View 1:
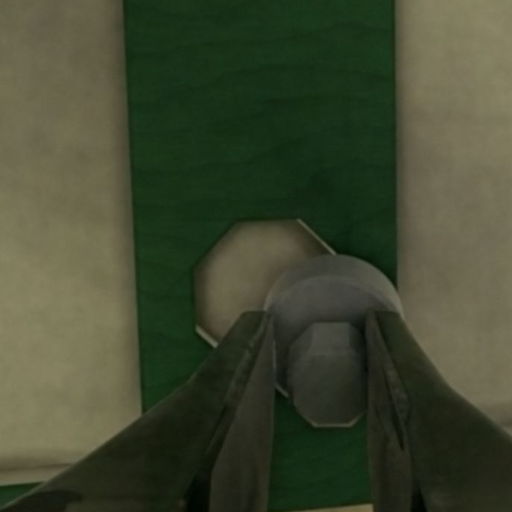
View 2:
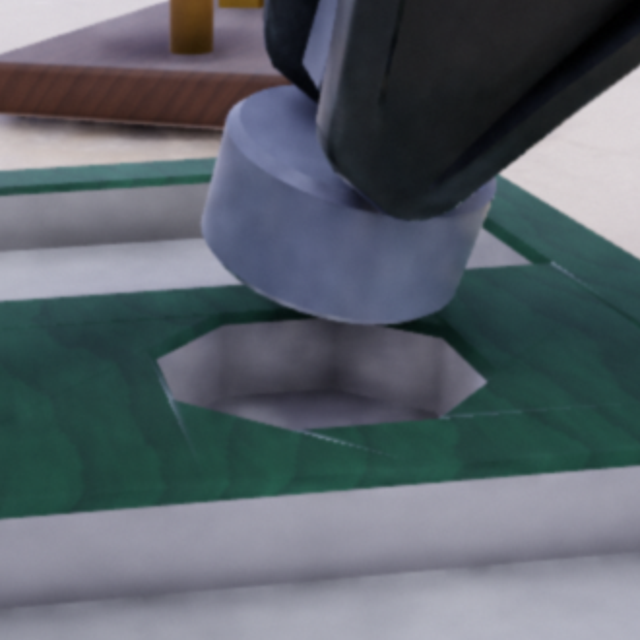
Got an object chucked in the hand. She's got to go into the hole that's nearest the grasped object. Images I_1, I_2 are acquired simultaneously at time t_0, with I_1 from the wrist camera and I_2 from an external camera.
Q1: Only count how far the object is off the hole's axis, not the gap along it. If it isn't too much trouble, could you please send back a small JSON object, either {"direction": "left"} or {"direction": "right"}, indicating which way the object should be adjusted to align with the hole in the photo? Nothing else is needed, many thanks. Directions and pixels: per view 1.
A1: {"direction": "left"}
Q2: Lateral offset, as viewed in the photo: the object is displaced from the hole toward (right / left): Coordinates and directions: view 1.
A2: Right
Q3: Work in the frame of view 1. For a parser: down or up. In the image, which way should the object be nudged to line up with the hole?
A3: up
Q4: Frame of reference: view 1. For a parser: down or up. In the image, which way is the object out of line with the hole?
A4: down
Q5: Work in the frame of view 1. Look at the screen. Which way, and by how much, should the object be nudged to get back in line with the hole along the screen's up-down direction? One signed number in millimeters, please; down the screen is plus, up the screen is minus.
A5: -3 mm
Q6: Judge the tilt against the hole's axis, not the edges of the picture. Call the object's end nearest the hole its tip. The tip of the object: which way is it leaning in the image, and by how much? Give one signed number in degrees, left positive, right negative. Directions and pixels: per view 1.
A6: -13°
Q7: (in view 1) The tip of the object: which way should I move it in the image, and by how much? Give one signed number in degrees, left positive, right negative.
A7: 13°
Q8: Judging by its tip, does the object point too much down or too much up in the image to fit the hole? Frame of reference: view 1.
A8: up
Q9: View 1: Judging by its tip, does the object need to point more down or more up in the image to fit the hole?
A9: down
